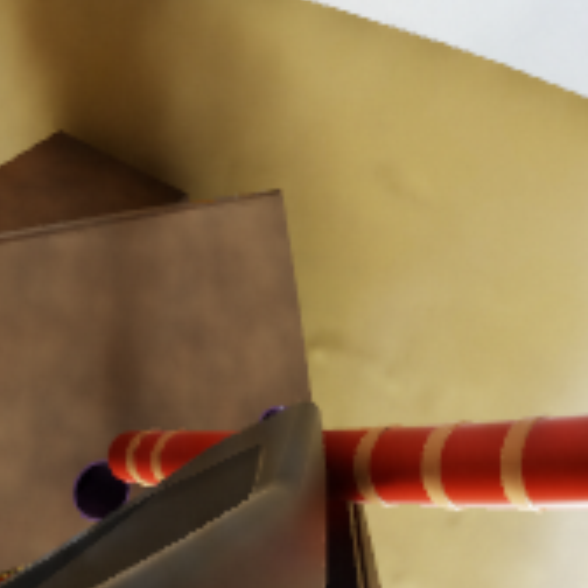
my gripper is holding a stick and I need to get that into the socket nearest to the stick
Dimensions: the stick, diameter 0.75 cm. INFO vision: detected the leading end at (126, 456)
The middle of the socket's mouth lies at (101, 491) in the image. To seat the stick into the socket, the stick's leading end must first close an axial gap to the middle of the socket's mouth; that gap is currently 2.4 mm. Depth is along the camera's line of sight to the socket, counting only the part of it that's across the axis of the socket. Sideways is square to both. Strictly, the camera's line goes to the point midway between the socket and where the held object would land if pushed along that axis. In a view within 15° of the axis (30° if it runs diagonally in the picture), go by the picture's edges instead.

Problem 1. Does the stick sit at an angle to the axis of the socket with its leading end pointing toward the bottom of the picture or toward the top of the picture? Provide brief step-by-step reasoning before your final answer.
Leading end at (126, 456)
50 mm back along its center line: (375, 464)
If it were straight, that would be at (368, 547)
The difference has a component of 78.8 px toward the top of the picture
At about 10.6 px/mm, that's 78.8 / 10.6 = 7.4 mm
Its back end leans asin(7.4 / 50) = 9° that way, so its leading end points toward the bottom of the picture
Answer: down
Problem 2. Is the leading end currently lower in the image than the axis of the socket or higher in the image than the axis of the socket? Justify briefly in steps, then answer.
Leading end at (126, 456), socket at (101, 491)
Gap along the axis ≈ 2.4 mm
Pushed straight in, it lands at (118, 453)
Its miss has a component of 41.6 px toward the top of the picture
Scale that way ≈ 6.91 px/mm
Offset = 41.6 / 6.91 = 6.0 mm
Answer: higher
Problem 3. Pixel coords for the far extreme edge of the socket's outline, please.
(125, 501)
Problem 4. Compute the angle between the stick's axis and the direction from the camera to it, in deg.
28°
